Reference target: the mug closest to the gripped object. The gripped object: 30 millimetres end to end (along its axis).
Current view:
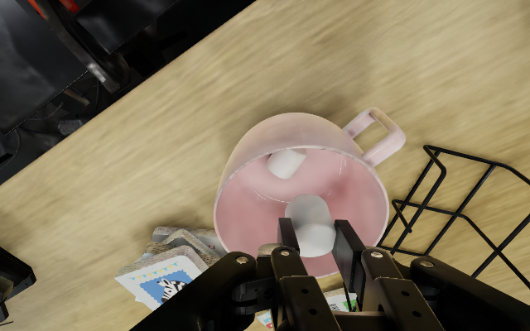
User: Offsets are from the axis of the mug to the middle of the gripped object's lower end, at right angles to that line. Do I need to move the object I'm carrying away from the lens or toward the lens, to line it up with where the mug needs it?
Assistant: I need to move it away from the lens.
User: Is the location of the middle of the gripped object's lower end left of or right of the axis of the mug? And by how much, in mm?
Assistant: right, 5.1 mm
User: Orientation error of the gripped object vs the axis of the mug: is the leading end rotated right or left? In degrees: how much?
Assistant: left, 1.7°
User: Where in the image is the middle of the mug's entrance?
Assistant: (299, 219)
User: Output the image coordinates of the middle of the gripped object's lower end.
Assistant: (305, 208)
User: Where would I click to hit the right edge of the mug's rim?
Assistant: (385, 209)
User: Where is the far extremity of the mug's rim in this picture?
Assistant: (308, 274)
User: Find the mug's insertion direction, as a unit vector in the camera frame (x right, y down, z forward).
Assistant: [0.01, -0.51, 0.86]
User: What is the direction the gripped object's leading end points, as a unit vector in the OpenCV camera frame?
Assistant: [-0.02, -0.52, 0.86]
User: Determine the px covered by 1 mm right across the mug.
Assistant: 1.4
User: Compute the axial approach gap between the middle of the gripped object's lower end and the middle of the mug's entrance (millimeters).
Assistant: 14.8 mm
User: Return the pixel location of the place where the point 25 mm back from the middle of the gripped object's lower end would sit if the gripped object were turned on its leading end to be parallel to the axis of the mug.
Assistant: (310, 236)
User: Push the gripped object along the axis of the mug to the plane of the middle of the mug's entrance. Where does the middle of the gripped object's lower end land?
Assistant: (303, 195)
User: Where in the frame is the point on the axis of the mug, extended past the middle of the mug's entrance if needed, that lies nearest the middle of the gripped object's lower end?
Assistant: (301, 234)
